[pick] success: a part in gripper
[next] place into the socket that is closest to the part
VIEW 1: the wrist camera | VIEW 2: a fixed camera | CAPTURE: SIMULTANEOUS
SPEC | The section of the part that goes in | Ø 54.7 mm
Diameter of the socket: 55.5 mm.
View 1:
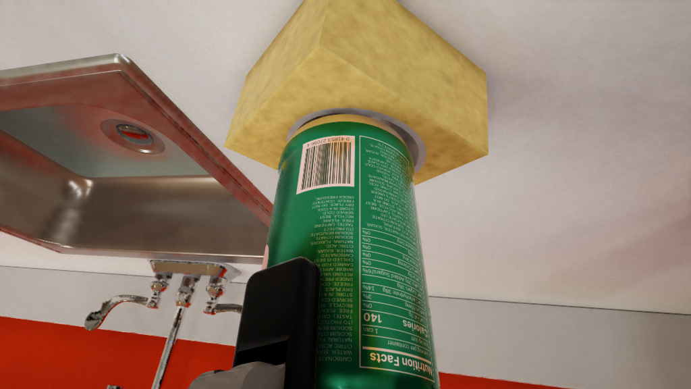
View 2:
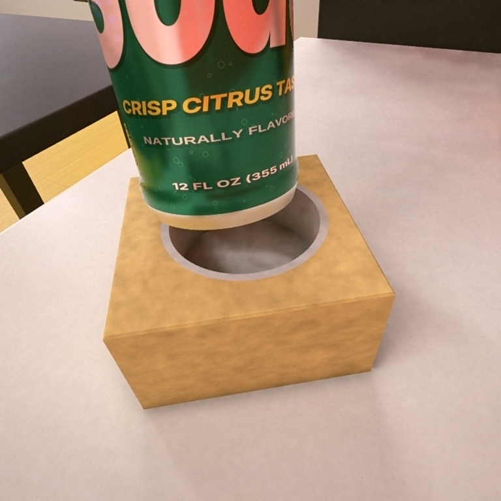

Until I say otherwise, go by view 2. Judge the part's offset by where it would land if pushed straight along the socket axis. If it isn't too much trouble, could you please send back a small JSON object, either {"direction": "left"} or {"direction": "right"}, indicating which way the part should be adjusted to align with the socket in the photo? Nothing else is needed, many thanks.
{"direction": "right"}

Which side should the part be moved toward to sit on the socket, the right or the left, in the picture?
right

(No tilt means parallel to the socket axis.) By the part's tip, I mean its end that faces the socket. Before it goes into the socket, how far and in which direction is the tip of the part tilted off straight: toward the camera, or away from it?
12° toward the camera

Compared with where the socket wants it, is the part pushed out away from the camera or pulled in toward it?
Pushed out

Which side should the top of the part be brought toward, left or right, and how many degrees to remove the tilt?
Right, 2°

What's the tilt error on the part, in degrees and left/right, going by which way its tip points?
2° right

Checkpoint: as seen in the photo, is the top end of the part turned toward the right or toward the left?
left
